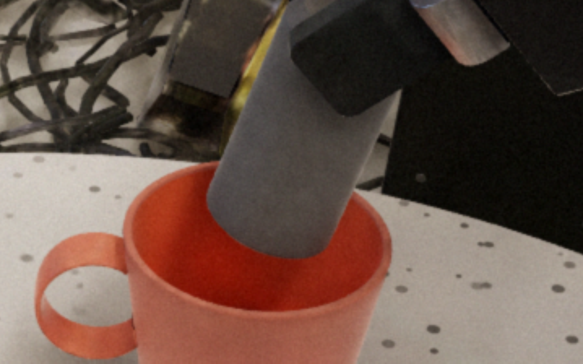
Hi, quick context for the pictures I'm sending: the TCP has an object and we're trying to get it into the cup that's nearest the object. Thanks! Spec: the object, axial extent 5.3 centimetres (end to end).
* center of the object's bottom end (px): (265, 223)
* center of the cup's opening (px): (257, 234)
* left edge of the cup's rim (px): (131, 221)
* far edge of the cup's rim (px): (265, 164)
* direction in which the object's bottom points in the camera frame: [-0.33, 0.81, 0.48]
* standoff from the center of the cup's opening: 4 mm
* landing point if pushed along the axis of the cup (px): (263, 239)
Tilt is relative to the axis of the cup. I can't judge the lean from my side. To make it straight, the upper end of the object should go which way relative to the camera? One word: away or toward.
toward
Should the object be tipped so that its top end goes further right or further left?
left
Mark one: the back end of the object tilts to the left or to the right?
right
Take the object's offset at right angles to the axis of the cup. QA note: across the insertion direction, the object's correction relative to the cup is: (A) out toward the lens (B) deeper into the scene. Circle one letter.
B
